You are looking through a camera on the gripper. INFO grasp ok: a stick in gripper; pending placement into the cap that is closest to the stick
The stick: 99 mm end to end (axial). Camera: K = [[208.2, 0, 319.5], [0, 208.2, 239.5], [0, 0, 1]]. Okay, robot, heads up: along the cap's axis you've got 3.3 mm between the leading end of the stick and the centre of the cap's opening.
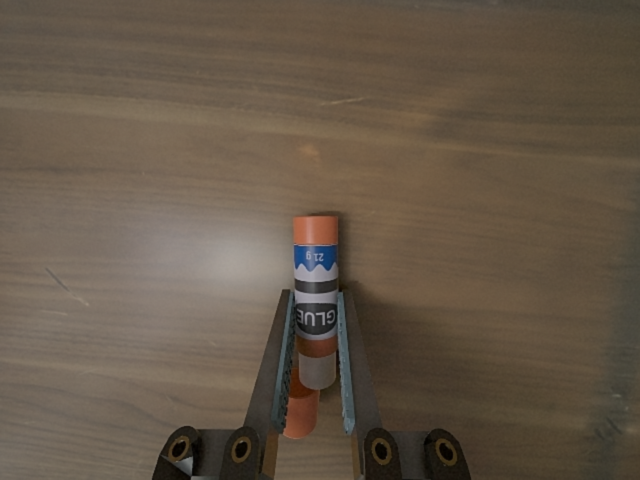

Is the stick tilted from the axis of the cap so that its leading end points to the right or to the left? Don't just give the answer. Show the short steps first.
Leading end at x=317, y=375
50 mm back along its center line: x=316, y=297
If it were straight, that would be at x=323, y=297
The difference has a component of 6.9 px to the left
At about 1.64 px/mm, that's 6.9 / 1.64 = 4.2 mm
Its back end leans asin(4.2 / 50) = 5° that way, so its leading end points to the right
=> right
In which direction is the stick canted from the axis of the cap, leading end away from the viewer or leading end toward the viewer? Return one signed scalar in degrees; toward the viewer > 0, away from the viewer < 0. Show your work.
Leading end at x=317, y=375
50 mm back along its center line: x=316, y=297
If it were straight, that would be at x=323, y=297
The difference has a component of 0.3 px toward the viewer
At about 0.56 px/mm, that's 0.3 / 0.56 = 0.5 mm
Its back end leans asin(0.5 / 50) = 1° that way, so its leading end points away from the viewer
=> -1
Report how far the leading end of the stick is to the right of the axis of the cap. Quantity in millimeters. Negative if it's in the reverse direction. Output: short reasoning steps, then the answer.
Leading end at x=317, y=375, cap at x=299, y=381
Gap along the axis ≈ 3.3 mm
Pushed straight in, it lands at x=317, y=380
Its miss has a component of 17.5 px to the right
Scale that way ≈ 1.61 px/mm
Offset = 17.5 / 1.61 = 10.9 mm
=> 10.9
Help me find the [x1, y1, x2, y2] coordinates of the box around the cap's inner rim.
[280, 368, 317, 396]
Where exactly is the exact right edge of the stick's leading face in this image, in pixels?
x=335, y=375
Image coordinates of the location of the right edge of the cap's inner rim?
x=318, y=382
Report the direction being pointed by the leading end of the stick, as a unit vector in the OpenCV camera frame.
[0.01, 1.00, 0.08]
